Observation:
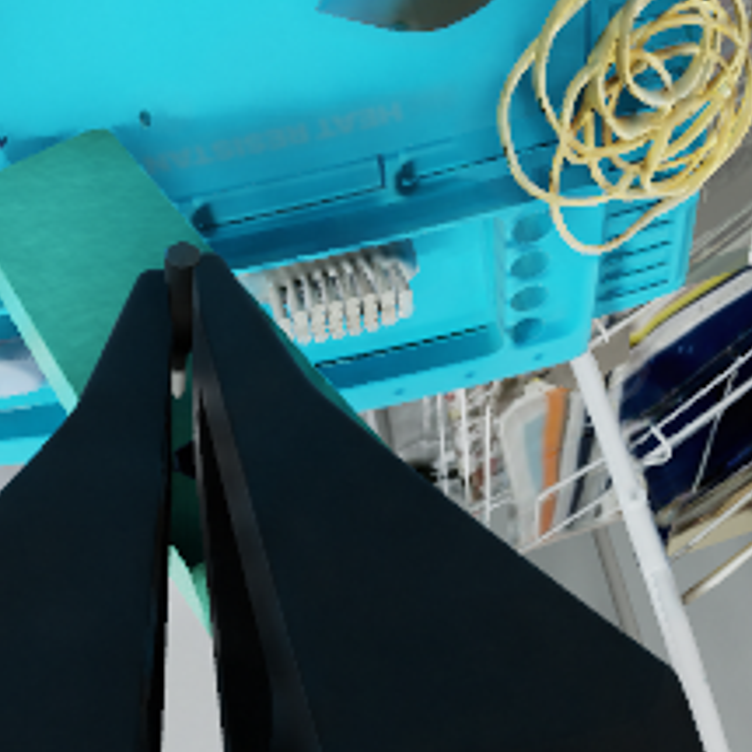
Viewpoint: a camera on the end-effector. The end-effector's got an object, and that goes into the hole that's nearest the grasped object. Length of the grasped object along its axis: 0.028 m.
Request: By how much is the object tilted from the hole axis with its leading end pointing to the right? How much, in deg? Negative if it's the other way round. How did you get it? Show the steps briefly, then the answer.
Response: Leading end at (177, 395)
20 mm back along its center line: (181, 297)
If it were straight, that would be at (151, 298)
The difference has a component of 29.0 px to the right
At about 8.94 px/mm, that's 29.0 / 8.94 = 3.2 mm
Its back end leans asin(3.2 / 20) = 9° that way, so its leading end points to the left
=> -9
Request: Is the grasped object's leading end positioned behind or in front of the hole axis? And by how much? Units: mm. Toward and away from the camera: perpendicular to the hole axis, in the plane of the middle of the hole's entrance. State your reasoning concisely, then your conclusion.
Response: Leading end at (177, 395), hole at (193, 459)
Gap along the axis ≈ 1.2 mm
Pushed straight in, it lands at (179, 400)
Its miss has a component of 60.7 px away from the viewer
Scale that way ≈ 6.53 px/mm
Offset = 60.7 / 6.53 = 9.3 mm
=> Behind, 9.3 mm
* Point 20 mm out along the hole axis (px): (167, 367)
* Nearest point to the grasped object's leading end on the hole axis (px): (192, 454)
